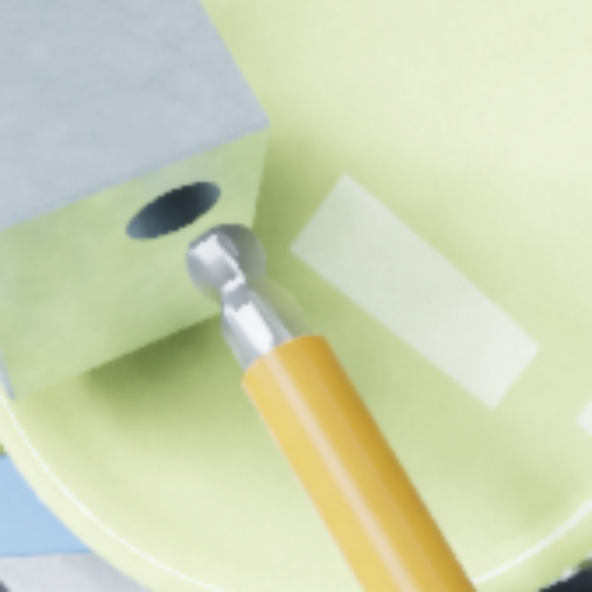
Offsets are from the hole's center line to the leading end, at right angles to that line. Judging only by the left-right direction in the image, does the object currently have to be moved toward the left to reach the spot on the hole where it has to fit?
Yes
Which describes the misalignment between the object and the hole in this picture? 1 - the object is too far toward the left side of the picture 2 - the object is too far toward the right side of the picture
2
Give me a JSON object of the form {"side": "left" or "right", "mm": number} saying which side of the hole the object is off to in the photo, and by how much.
{"side": "right", "mm": 1.5}
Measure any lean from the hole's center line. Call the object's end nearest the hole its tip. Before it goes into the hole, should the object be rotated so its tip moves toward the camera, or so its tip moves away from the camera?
It should be rotated so its tip moves toward the camera.
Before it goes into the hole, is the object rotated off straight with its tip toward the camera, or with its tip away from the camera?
It's rotated with its tip away from the camera.
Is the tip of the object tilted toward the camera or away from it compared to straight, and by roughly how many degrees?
Away from the camera, 5°
